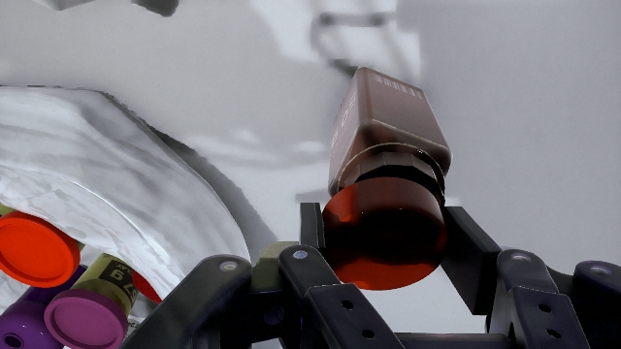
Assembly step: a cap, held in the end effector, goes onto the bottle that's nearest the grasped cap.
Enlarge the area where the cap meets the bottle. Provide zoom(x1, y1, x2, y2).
zoom(290, 120, 490, 320)
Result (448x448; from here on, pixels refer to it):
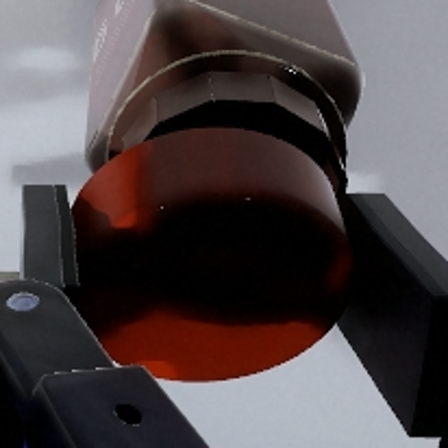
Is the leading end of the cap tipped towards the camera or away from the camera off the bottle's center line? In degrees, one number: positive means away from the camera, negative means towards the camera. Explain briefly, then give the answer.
If it were straight, the cap would be seen about 35° from end-on
It's seen about 45° from end-on
Its rear end leans 45 - 35 = 10° away from the camera, so its leading end points towards the camera
Answer: -10
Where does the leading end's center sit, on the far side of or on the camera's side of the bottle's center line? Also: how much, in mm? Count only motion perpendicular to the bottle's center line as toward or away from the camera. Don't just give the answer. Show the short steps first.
Leading end at (200,230), bottle at (231,199)
Gap along the axis ≈ 6.6 mm
Pushed straight on, it lands at (197,208)
Its miss has a component of 5.1 px away from the camera
Scale that way ≈ 4.98 px/mm
Offset = 5.1 / 4.98 = 1.0 mm
Answer: Far side, 1.0 mm
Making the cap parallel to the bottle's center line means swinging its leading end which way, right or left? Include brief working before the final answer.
Leading end at (200,230)
10 mm back along its center line: (208,276)
If it were straight, that would be at (204,268)
The difference has a component of 3.5 px right
At about 6.53 px/mm, that's 3.5 / 6.53 = 0.5 mm
Its rear end leans asin(0.5 / 10) = 3° that way, so its leading end points left
Answer: Right
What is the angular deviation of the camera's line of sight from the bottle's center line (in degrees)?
34°
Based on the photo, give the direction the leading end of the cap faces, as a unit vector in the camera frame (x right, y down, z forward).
[-0.01, -0.62, 0.79]
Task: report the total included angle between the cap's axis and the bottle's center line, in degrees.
10°
